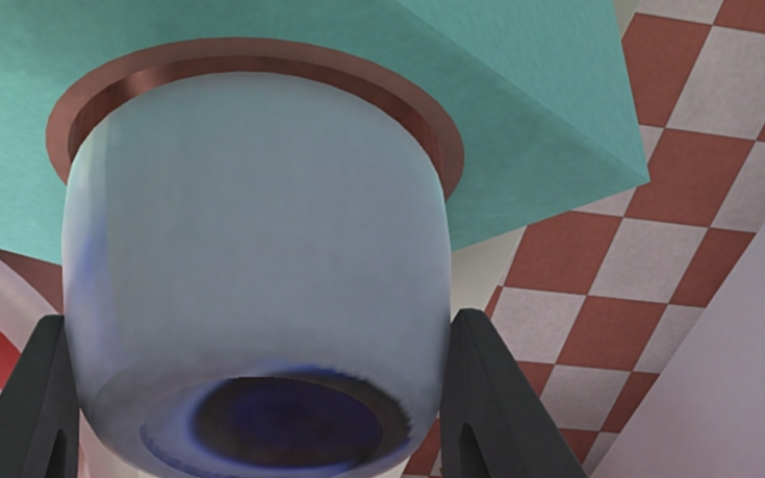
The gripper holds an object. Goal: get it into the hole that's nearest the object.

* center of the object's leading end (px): (256, 230)
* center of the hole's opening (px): (256, 183)
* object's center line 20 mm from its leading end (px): (258, 329)
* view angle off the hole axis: 62°
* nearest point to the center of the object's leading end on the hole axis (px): (255, 232)
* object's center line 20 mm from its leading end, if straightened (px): (255, 344)

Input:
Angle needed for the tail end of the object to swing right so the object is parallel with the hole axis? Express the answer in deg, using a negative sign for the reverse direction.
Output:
-1

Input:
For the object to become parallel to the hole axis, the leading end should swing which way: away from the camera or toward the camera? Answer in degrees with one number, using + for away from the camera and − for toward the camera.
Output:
-16

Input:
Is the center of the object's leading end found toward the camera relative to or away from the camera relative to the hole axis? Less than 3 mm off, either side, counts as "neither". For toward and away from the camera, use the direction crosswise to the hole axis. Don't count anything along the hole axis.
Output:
neither

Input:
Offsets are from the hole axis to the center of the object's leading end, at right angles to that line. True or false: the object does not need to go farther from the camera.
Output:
False
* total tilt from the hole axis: 16°
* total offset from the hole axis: 0.7 mm
